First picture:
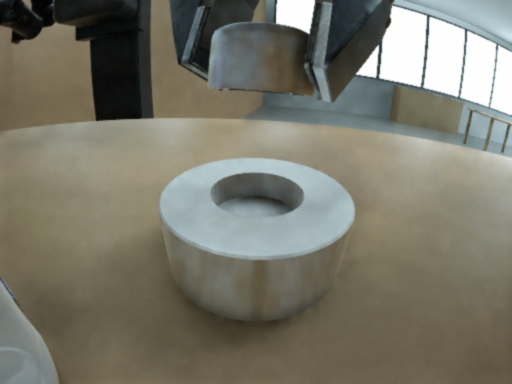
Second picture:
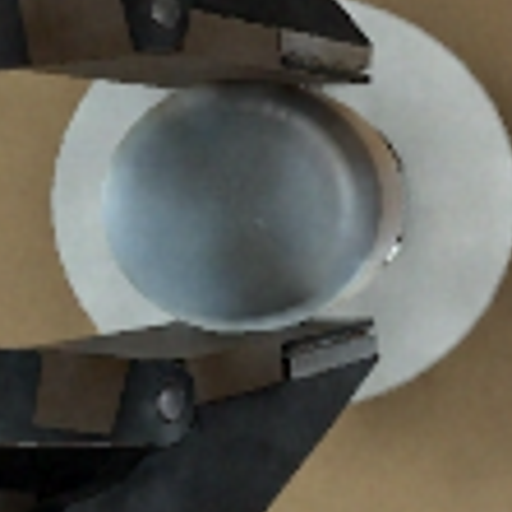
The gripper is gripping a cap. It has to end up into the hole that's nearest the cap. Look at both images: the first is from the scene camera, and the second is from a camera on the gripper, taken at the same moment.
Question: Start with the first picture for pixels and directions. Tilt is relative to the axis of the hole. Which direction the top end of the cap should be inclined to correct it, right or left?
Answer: It should be inclined to the left.
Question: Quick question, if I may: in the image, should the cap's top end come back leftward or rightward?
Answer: It should come back 2.5° leftward.
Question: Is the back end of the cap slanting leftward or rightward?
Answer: It slants rightward.
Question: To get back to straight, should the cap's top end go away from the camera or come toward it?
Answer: Toward
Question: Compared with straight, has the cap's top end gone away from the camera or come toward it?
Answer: Away
